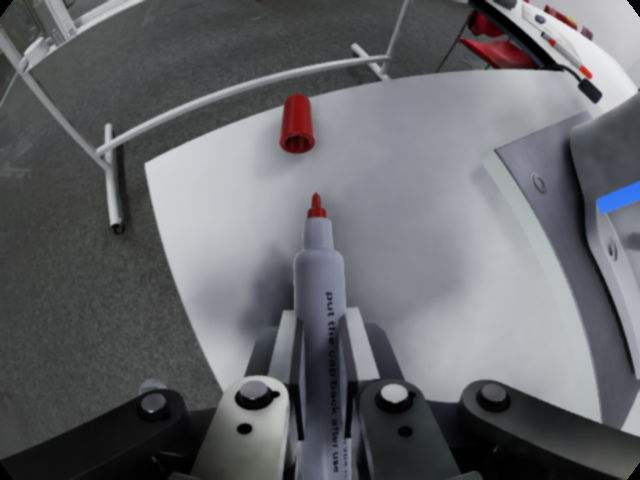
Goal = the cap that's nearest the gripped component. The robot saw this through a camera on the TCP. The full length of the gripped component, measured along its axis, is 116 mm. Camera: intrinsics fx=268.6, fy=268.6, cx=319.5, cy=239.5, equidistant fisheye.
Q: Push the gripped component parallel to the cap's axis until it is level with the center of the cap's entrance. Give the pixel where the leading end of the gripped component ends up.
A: (313, 134)
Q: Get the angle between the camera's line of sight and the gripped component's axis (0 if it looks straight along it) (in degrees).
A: 62 deg
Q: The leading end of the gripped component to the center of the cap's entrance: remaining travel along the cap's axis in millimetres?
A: 28.3 mm
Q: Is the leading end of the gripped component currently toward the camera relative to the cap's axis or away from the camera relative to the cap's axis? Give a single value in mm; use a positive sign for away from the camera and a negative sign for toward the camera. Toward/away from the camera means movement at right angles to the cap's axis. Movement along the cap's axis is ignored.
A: -6.7
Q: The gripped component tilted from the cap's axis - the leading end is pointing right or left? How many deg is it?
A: 0 deg
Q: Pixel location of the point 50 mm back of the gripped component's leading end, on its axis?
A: (320, 329)
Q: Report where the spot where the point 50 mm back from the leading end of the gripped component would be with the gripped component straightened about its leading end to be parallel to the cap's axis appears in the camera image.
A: (322, 329)
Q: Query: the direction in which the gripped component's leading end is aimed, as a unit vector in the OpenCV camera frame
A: [-0.04, -0.95, 0.30]
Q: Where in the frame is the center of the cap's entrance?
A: (297, 144)
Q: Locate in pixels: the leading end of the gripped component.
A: (315, 191)
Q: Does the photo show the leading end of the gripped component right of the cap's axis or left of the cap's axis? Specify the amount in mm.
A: Right, 7.1 mm
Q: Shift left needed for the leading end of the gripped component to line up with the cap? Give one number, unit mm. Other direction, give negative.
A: 7.1
